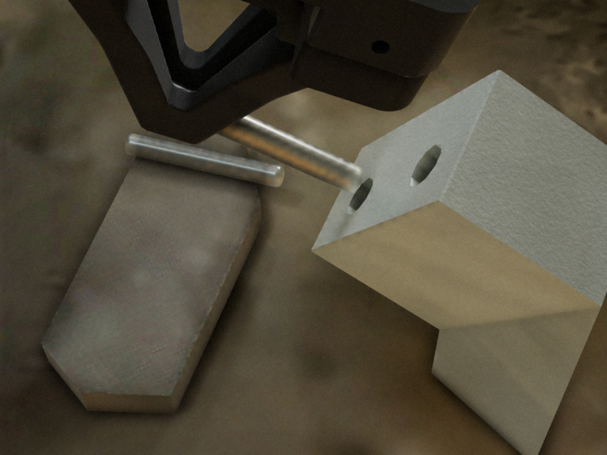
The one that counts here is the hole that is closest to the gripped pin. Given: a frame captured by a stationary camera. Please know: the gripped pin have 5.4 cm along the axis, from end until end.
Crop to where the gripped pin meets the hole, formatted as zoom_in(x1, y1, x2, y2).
zoom_in(240, 110, 400, 270)
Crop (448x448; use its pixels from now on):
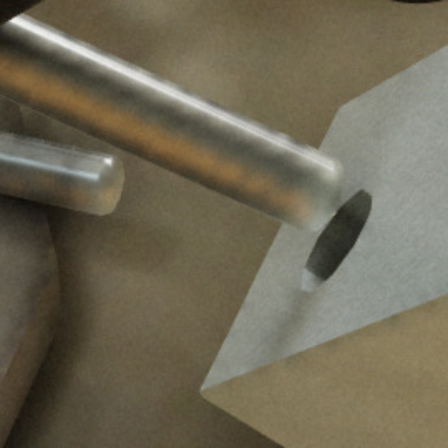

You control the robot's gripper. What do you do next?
Swing the gripped pin's rear end 8° up in the image and 6° away from the camera, pivoting on its leading end. Move the gripped pin 2.7 mm down in the image and 2.1 mm towards the camera. Then push it straight in.
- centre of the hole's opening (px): (336, 240)
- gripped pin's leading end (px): (330, 200)
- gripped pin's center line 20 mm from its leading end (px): (134, 110)
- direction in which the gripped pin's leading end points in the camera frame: [0.87, 0.37, 0.33]
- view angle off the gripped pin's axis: 69°
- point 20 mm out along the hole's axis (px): (149, 120)
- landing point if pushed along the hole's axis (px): (347, 211)
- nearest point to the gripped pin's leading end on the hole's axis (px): (319, 229)
